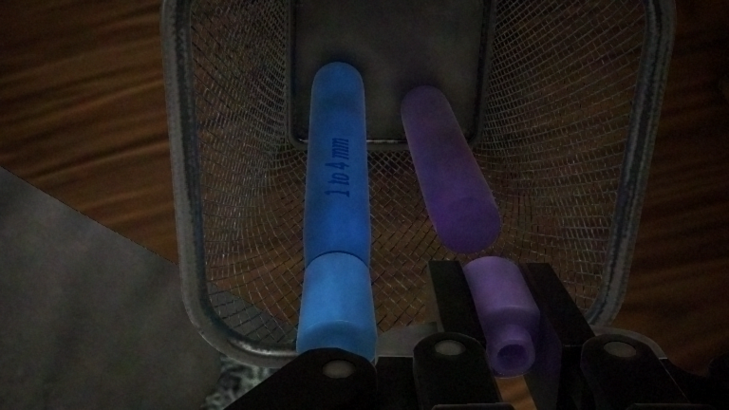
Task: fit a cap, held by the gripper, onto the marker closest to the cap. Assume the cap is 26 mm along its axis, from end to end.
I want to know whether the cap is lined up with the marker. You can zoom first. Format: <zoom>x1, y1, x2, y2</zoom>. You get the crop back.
<zoom>340, 150, 600, 410</zoom>
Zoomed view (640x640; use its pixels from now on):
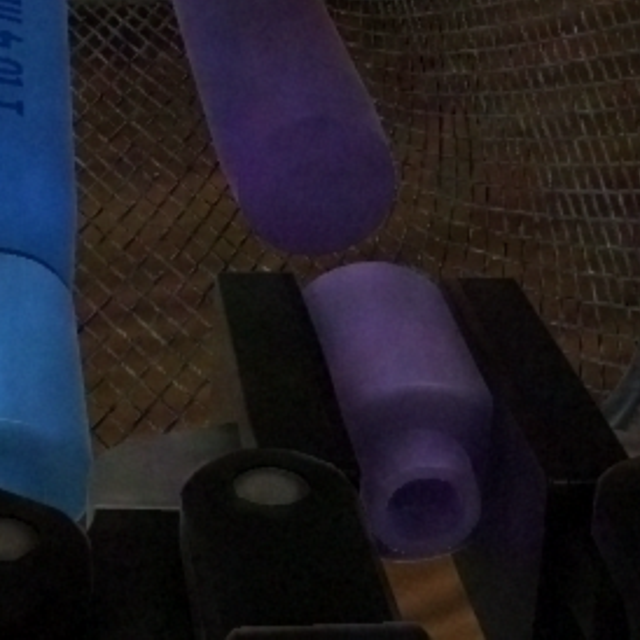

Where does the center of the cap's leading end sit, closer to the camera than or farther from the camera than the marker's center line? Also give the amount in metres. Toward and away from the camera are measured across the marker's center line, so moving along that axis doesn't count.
0.0059 m farther

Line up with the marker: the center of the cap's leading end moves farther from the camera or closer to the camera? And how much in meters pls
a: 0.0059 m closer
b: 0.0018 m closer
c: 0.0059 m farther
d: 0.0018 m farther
a
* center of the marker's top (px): (317, 187)
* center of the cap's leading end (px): (365, 333)
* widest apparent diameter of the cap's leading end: 177 px
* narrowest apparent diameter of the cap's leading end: 147 px
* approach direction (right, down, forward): [-0.03, -0.43, 0.90]
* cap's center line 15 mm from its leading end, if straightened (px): (397, 428)
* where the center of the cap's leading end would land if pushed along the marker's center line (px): (333, 238)
